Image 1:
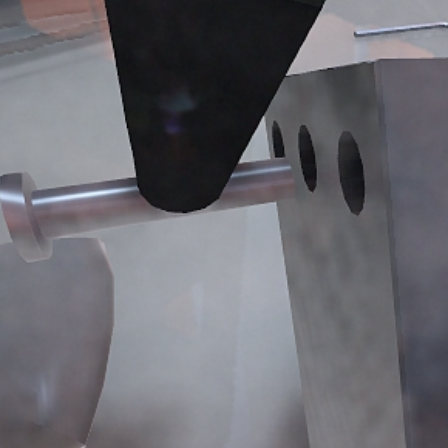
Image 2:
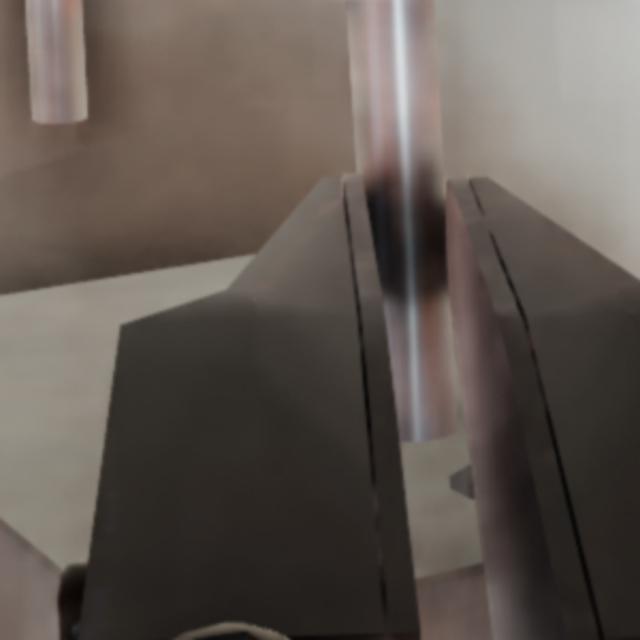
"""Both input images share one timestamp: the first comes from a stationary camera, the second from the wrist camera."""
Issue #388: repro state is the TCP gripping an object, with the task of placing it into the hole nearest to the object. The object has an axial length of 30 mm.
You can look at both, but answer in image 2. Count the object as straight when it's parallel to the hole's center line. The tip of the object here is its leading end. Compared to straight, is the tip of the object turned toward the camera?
Yes
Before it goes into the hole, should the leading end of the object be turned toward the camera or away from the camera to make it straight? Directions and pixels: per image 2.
away
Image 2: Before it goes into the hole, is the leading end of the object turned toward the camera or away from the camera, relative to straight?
toward
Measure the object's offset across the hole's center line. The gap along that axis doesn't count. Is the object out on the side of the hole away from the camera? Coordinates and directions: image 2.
No
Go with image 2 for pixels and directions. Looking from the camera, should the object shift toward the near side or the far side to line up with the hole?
Far side
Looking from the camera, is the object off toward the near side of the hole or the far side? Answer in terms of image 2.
Near side
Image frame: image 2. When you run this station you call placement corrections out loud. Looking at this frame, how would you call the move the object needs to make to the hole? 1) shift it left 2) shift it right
2
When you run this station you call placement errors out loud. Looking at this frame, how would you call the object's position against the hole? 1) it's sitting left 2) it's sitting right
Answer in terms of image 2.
1
